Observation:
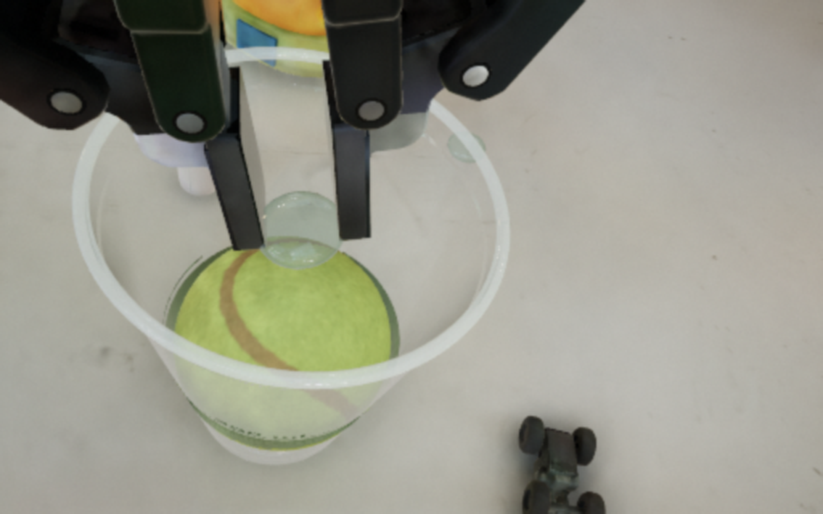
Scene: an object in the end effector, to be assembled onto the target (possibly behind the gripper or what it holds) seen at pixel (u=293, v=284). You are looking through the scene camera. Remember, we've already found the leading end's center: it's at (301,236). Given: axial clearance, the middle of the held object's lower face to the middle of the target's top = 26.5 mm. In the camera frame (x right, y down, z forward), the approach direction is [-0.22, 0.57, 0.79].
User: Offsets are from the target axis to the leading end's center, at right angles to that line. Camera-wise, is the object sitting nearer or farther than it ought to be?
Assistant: nearer
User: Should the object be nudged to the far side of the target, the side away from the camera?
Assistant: Yes
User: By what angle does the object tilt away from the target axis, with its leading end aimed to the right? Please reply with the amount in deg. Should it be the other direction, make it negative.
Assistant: 10
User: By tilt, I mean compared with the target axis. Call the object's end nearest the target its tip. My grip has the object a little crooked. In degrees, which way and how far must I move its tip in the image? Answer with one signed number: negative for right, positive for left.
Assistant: 10°
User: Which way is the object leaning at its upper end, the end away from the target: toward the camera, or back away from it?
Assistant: Toward the camera
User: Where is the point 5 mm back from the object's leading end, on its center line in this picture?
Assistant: (299,224)
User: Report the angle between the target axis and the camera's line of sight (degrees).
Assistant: 33
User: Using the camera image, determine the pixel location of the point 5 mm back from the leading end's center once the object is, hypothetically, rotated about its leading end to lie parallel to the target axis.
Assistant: (303,223)
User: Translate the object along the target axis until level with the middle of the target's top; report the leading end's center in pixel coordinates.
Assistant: (293,295)
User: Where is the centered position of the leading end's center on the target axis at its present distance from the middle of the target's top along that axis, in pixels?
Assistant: (302,224)
